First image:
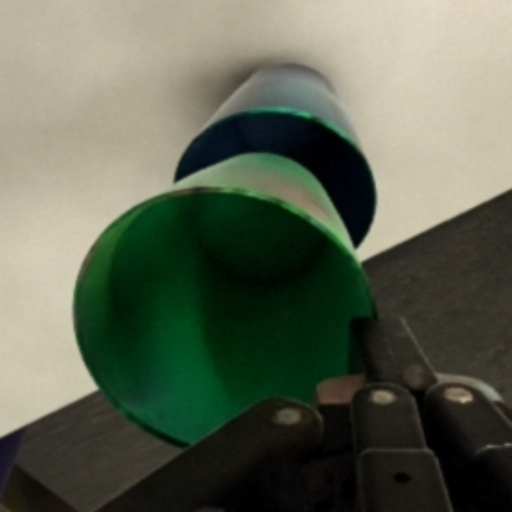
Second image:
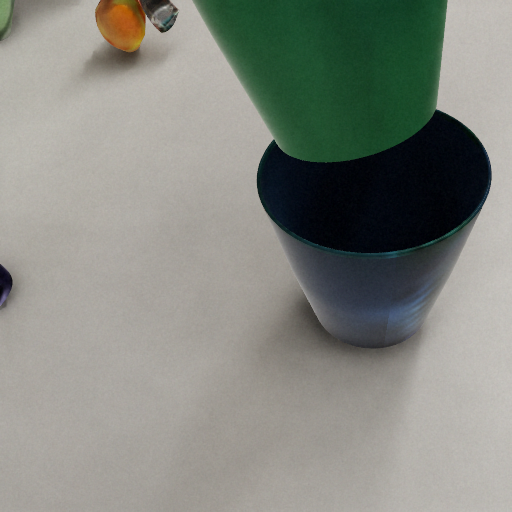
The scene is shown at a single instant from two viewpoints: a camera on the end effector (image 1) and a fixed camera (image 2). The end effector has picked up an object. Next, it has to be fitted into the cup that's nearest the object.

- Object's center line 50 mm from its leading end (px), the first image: (240, 283)
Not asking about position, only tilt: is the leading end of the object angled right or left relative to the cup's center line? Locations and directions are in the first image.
Right
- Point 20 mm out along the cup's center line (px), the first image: (268, 232)
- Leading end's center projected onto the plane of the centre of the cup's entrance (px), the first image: (265, 192)
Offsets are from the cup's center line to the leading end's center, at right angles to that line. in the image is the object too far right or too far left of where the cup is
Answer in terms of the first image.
too far left
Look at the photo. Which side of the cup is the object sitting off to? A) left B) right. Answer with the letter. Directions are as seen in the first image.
A
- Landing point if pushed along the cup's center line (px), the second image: (353, 164)
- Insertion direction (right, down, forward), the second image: [0.15, 0.63, 0.76]
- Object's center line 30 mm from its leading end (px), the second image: (332, 23)
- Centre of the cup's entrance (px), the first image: (272, 202)
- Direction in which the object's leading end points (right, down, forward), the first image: [0.16, -0.38, 0.91]
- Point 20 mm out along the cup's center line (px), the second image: (369, 119)
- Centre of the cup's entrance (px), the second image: (369, 167)
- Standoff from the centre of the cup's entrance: 20.9 mm
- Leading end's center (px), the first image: (260, 222)
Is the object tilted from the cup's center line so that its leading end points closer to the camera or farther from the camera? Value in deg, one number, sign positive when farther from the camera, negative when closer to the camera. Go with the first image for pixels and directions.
13
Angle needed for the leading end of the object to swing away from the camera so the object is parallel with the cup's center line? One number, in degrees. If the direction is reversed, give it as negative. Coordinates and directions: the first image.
-13
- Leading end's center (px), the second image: (352, 115)
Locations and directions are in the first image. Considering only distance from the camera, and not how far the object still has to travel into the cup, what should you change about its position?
Move it farther from the camera
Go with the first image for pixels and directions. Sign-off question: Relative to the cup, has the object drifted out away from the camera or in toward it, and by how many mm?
In toward the camera, 4.4 mm
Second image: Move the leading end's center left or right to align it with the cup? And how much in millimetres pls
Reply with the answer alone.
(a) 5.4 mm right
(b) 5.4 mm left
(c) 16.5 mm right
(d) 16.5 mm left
a
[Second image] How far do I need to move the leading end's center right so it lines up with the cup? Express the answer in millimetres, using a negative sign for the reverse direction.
5.4
